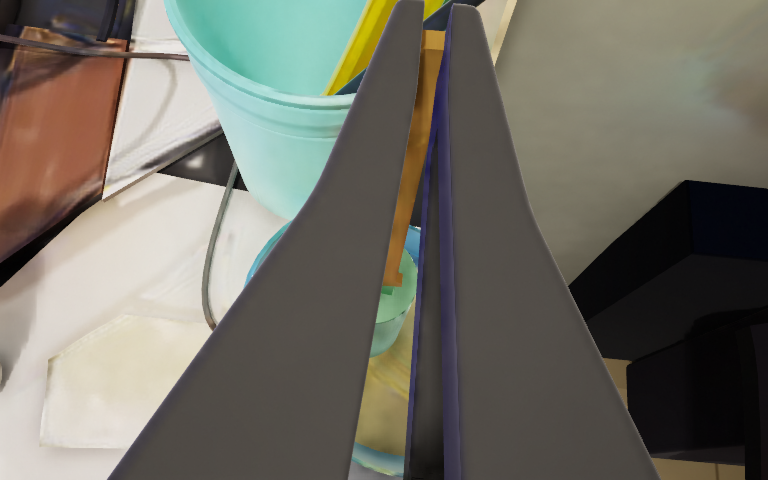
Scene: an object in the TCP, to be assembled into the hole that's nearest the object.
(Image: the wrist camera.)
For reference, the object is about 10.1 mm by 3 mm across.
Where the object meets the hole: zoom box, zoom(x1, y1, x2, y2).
zoom(300, 190, 460, 350)
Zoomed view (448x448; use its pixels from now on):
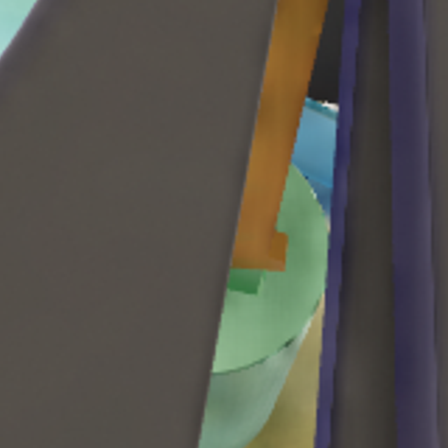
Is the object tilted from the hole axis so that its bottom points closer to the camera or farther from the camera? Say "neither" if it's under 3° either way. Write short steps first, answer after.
If it were straight, the object would be seen about 17° from end-on
It's seen about 17° from end-on
Its upper end leans 17 - 17 = 0°
Answer: neither
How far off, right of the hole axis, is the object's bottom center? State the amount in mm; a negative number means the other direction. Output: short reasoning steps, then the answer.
Bottom at [237, 254], hole at [200, 246]
Gap along the axis ≈ 6.2 mm
Pushed straight in, it lands at [233, 270]
Its miss has a component of 37.3 px right
Scale that way ≈ 9.48 px/mm
Offset = 37.3 / 9.48 = 3.9 mm
Answer: 3.9
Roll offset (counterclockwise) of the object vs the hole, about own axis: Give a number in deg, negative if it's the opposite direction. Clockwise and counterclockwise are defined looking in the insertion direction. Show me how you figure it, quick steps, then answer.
Across its bottom, its midline runs from [189, 250] to [286, 257]
Matched to the hole, that would run from [190, 243] to [285, 264]
So it's rolled about 9° counterclockwise
Answer: 9
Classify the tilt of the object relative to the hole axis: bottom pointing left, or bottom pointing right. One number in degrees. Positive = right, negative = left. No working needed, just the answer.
1
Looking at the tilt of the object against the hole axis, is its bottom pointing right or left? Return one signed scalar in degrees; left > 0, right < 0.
-1
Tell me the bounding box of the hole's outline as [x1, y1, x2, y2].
[123, 196, 277, 297]
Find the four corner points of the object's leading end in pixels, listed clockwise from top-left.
[190, 236], [287, 243], [285, 271], [188, 264]
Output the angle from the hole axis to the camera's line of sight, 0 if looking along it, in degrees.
17°
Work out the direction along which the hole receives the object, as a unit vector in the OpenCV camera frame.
[-0.07, 0.33, 0.94]
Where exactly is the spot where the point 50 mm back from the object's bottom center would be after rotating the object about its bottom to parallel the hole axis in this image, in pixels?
[285, 75]
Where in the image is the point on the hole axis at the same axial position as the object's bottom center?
[204, 229]
